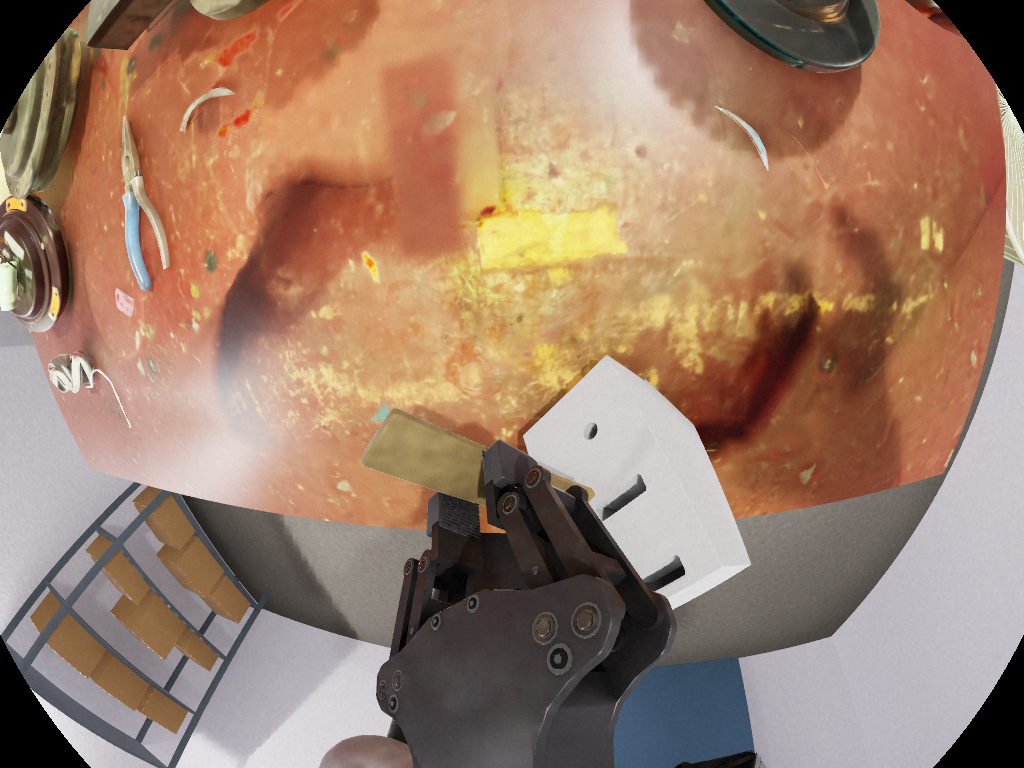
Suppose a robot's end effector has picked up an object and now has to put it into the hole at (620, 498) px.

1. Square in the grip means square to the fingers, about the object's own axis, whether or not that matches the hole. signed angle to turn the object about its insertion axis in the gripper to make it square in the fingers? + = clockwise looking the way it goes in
+10°
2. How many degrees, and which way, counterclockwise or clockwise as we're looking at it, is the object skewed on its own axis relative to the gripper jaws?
10 degrees counterclockwise
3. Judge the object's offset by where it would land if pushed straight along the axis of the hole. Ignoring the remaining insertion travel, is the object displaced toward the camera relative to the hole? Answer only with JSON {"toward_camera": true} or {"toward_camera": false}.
{"toward_camera": false}
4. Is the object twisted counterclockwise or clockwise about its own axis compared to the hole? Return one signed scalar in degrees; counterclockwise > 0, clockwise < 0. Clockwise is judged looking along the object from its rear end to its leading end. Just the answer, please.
+11
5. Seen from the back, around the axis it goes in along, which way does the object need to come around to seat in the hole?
Clockwise
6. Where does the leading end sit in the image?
(577, 508)
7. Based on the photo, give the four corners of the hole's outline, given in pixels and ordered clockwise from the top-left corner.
(594, 505), (639, 472), (647, 489), (601, 522)
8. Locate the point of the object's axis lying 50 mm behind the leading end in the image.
(490, 479)
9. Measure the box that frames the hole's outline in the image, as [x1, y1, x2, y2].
[594, 472, 647, 522]
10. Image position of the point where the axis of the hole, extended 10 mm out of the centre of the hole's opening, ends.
(607, 494)
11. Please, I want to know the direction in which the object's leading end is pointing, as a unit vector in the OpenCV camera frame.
[0.74, 0.41, 0.54]
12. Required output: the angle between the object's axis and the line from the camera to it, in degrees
41 deg
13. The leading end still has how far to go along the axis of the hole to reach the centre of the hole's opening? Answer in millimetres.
13.1 mm
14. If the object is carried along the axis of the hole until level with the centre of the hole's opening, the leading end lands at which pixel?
(596, 512)
